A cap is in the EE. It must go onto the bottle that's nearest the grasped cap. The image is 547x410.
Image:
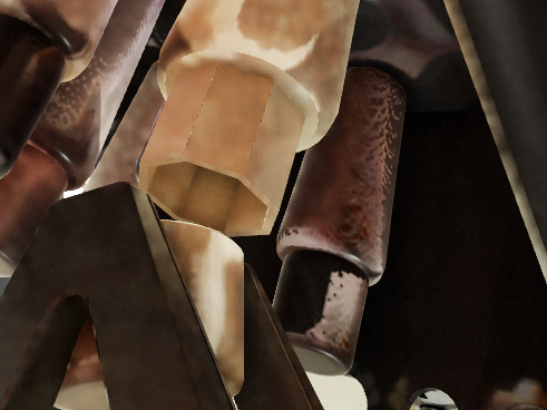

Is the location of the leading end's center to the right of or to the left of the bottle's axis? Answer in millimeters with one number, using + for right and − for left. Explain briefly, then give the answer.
Leading end at x=151, y=253, bottle at x=205, y=199
Gap along the axis ≈ 7.9 mm
Pushed straight on, it lands at x=169, y=207
Its miss has a component of 31.4 px left
Scale that way ≈ 6.64 px/mm
Offset = 31.4 / 6.64 = 4.7 mm
Final answer: -4.7
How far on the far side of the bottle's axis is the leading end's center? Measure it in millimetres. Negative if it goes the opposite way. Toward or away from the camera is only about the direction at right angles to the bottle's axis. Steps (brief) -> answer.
Leading end at x=151, y=253, bottle at x=205, y=199
Gap along the axis ≈ 7.9 mm
Pushed straight on, it lands at x=169, y=207
Its miss has a component of 20.4 px to the far side
Scale that way ≈ 2.85 px/mm
Offset = 20.4 / 2.85 = 7.2 mm
Final answer: 7.2
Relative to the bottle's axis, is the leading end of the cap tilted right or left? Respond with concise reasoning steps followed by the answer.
Leading end at x=151, y=253
10 mm back along its center line: x=148, y=322
If it were straight, that would be at x=126, y=318
The difference has a component of 22.3 px right
At about 7.15 px/mm, that's 22.3 / 7.15 = 3.1 mm
Its rear end leans asin(3.1 / 10) = 18° that way, so its leading end points left
Final answer: Left
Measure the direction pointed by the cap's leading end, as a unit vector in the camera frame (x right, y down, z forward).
[-0.01, -0.79, 0.62]
